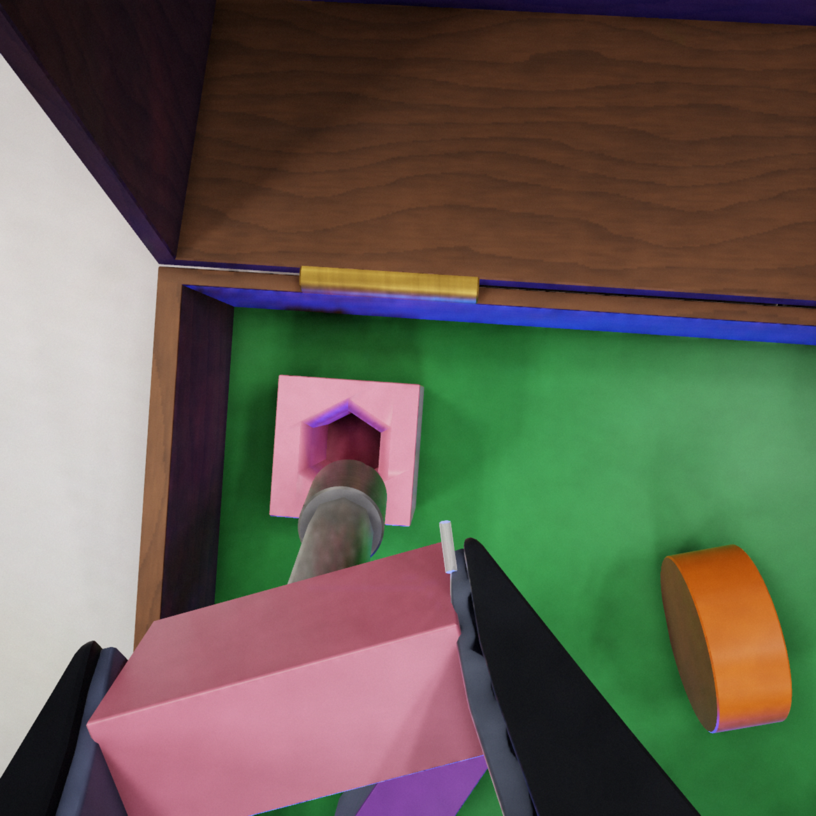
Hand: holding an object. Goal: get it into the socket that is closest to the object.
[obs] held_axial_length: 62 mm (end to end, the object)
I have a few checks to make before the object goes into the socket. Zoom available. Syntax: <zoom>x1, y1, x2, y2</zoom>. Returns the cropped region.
<zoom>230, 270, 510, 550</zoom>
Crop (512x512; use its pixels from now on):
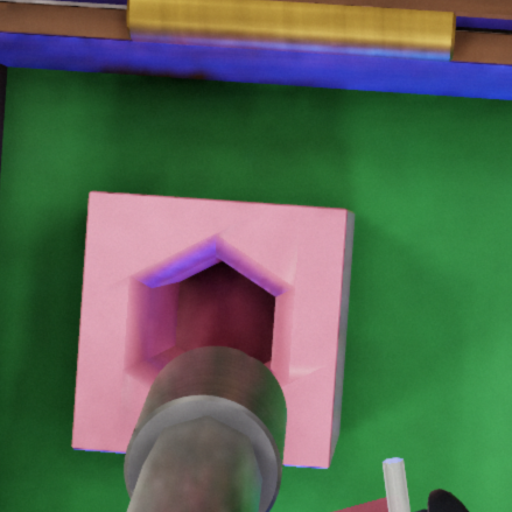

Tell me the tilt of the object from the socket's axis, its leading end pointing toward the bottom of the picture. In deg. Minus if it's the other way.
-11

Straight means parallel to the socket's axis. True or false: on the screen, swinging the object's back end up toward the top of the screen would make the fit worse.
False

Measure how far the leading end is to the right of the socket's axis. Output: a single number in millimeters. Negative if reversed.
4.3

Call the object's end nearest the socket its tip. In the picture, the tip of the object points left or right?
left

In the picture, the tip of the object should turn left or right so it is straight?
right

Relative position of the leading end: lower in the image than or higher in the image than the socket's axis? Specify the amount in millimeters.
4.8 mm lower

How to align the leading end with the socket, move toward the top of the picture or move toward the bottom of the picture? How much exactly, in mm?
4.8 mm up

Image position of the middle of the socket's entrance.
(208, 330)

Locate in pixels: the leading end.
(216, 413)

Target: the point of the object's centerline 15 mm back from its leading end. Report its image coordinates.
(201, 477)

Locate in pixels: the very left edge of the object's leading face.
(145, 413)

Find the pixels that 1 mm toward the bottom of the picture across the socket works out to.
10.0

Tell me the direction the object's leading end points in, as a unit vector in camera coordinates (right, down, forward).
[0.00, -0.20, 0.98]

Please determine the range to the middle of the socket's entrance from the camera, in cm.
15.9 cm

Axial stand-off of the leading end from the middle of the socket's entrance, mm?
Unclear when looking along the axis: roughly 17 to 34 mm. A look from the side would help.

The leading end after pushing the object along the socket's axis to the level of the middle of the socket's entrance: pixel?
(251, 378)

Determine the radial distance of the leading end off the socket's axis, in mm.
6.4
